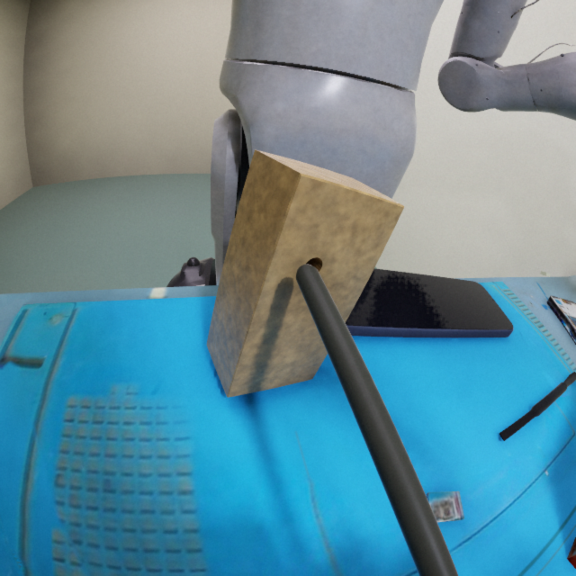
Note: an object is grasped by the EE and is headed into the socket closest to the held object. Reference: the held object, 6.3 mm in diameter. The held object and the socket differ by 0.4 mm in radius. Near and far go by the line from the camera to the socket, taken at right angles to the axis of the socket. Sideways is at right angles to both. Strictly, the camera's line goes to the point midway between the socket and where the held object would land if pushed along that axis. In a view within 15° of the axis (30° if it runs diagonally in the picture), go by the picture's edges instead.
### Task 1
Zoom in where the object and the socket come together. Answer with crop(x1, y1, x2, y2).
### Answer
crop(220, 180, 410, 370)
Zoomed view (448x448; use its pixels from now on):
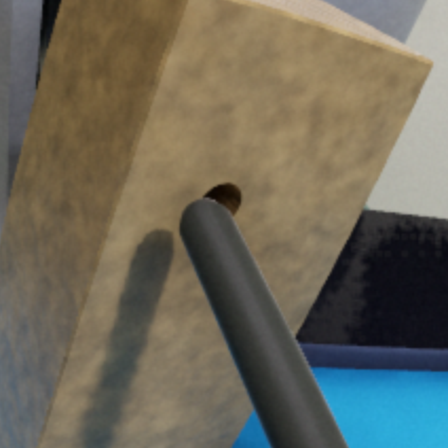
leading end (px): (197, 208)
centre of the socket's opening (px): (219, 206)
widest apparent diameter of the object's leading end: 44 px
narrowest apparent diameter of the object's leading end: 31 px
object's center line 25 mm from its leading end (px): (279, 382)
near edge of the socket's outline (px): (206, 192)
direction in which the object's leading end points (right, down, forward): [-0.27, -0.70, 0.66]
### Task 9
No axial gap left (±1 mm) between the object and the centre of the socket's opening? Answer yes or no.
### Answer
no
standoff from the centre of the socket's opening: 7 mm
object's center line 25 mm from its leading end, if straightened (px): (326, 352)
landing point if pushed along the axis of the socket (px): (169, 178)
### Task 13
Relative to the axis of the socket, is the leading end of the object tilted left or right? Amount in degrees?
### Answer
right, 11.9 degrees
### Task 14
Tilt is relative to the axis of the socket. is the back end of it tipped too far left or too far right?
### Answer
left
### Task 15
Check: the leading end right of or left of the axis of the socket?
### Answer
left
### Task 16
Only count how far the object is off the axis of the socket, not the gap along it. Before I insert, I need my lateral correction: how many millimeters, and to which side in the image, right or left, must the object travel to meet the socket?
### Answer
2 mm, right
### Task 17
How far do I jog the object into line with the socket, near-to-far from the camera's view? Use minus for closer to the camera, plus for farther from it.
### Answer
+10 mm
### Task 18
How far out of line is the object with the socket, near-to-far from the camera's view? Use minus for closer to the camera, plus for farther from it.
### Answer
-10 mm
